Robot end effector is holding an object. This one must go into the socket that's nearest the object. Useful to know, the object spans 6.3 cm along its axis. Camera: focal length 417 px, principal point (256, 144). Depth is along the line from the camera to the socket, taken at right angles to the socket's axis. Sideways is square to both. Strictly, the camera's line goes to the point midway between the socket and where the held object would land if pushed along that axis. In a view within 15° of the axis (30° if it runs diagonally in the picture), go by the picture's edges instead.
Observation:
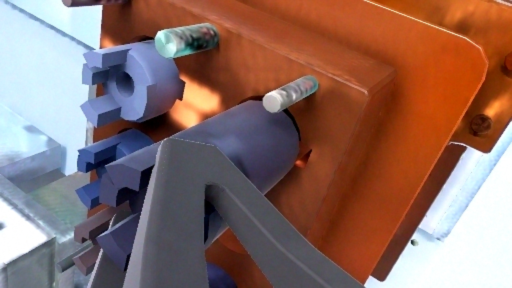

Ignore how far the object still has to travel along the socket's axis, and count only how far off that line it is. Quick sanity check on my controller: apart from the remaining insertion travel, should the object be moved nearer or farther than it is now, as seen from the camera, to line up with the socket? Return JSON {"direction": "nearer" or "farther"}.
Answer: {"direction": "farther"}
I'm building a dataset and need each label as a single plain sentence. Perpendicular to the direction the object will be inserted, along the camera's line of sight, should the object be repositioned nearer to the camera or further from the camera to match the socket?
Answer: It should be repositioned further from the camera.
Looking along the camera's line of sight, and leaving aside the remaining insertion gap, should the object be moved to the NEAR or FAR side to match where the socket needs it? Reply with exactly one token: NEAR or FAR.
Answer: FAR
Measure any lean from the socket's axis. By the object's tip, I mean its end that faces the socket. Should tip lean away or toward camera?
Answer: toward
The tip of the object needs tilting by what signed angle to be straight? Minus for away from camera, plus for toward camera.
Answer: +4°
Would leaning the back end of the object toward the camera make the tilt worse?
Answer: Yes
